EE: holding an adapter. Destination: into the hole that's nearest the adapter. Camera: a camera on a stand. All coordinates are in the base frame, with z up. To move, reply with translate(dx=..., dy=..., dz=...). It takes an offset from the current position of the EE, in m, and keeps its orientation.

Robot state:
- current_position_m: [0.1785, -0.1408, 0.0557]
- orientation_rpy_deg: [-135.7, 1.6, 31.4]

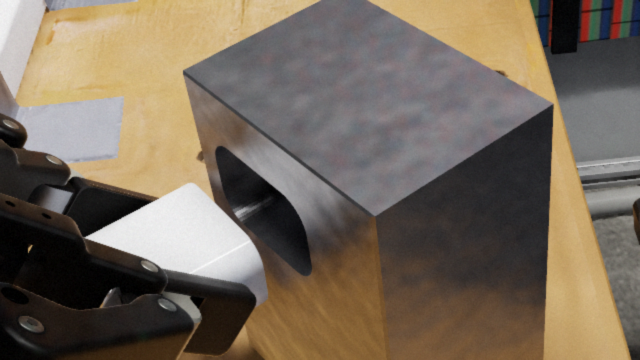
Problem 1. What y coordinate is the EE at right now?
-0.1408 m
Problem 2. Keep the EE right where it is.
translate(dx=0.0000, dy=0.0000, dz=0.0000)
